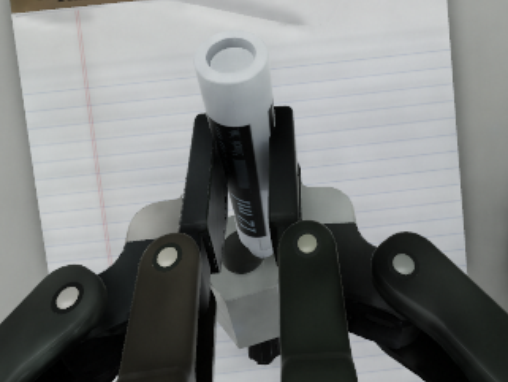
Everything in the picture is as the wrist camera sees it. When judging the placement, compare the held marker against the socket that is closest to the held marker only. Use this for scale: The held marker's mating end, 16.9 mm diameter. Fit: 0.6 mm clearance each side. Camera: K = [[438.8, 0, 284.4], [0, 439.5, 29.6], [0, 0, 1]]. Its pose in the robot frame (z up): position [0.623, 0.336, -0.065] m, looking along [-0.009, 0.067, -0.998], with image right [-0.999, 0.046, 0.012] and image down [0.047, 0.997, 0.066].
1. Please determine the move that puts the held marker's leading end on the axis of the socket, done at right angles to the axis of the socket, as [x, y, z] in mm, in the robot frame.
[8.2, 0.8, 0.8]

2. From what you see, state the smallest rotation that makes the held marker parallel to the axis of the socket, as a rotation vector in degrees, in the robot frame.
[8, 1, 1]

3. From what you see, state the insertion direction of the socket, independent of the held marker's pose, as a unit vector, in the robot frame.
[-0.03, 0.86, -0.51]

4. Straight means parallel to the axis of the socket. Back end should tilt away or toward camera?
away

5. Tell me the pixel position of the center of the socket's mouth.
(243, 250)

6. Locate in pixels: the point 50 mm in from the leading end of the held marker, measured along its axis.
(251, 175)

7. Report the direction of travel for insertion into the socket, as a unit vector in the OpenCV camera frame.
[0.06, 0.82, 0.57]

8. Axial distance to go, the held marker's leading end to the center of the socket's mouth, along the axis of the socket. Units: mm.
3.5 mm

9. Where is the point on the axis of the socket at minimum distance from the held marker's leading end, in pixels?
(242, 245)

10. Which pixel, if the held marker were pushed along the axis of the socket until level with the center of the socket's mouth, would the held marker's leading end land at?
(264, 246)
